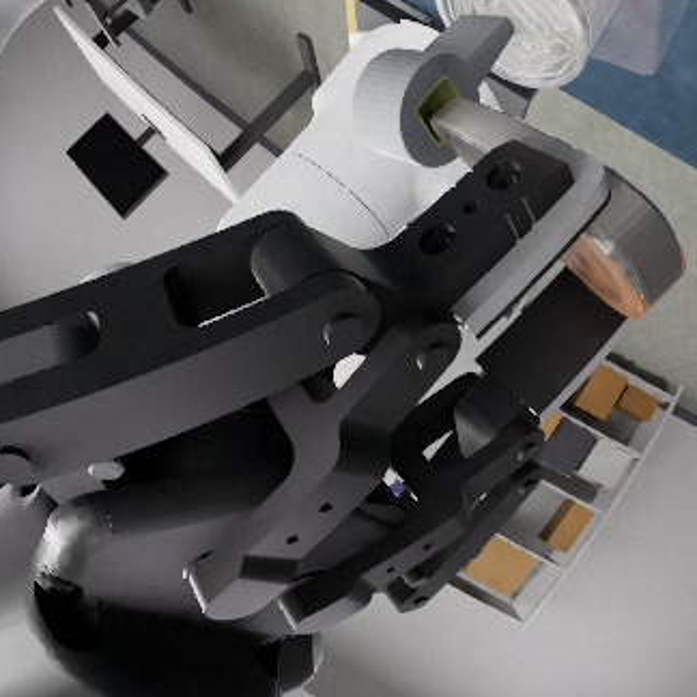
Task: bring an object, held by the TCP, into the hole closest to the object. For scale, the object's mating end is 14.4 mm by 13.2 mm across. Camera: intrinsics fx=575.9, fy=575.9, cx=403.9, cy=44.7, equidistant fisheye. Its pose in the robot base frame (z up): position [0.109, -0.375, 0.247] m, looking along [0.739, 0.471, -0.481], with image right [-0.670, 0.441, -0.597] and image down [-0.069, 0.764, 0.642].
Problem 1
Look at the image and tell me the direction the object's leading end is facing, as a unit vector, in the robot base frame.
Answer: [0.94, -0.01, -0.34]

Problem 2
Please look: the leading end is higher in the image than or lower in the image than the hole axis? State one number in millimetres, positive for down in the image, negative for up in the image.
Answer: 0

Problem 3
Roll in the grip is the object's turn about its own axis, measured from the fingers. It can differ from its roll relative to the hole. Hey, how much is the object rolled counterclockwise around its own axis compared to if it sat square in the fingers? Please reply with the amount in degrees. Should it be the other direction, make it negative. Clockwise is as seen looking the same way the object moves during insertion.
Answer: 2

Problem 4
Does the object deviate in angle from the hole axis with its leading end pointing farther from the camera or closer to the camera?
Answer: farther

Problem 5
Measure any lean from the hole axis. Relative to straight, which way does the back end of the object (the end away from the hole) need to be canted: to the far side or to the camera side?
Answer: Far side

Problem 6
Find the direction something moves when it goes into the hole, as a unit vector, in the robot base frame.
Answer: [1.00, 0.00, 0.00]

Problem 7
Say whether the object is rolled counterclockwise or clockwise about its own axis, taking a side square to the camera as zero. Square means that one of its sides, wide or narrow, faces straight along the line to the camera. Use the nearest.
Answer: clockwise

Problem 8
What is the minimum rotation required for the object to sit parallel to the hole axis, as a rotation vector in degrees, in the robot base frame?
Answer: [0, -20, 0]

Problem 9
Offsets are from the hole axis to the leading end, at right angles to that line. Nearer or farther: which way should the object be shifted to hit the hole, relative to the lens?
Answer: Farther

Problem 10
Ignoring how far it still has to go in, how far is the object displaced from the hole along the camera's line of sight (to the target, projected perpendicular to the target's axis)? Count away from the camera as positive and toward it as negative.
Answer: -2 mm

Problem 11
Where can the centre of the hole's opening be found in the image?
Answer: (442, 111)

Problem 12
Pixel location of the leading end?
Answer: (445, 111)

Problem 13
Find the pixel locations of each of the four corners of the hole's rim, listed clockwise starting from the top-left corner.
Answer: (445, 75), (466, 113), (439, 147), (416, 110)

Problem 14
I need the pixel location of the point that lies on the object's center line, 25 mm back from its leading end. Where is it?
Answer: (491, 147)

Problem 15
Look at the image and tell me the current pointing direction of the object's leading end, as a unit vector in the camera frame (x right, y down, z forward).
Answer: [-0.43, -0.29, 0.86]

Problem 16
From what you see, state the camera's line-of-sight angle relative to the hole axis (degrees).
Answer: 47

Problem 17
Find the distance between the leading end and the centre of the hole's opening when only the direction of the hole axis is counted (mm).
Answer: 3

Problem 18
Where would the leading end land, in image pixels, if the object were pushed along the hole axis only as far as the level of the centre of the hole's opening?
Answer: (437, 109)

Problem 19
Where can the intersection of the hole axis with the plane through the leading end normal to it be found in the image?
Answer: (450, 113)
